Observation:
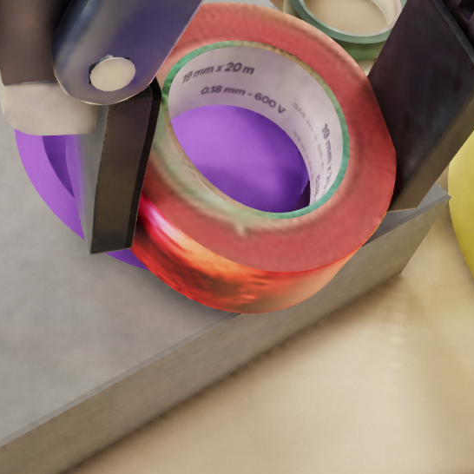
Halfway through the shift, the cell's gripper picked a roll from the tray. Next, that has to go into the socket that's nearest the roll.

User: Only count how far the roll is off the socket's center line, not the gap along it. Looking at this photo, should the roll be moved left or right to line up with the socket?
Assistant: It should be moved left.
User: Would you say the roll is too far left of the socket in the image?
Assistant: No
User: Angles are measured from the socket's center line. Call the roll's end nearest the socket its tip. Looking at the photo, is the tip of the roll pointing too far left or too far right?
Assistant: It's pointing too far left.
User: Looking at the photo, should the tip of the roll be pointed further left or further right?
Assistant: It should be pointed further right.
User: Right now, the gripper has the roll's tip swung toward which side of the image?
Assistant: Left
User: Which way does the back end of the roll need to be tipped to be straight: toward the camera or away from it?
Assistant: The back end needs to be tipped away from the camera.
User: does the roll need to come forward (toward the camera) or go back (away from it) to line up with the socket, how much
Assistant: back, 14 mm
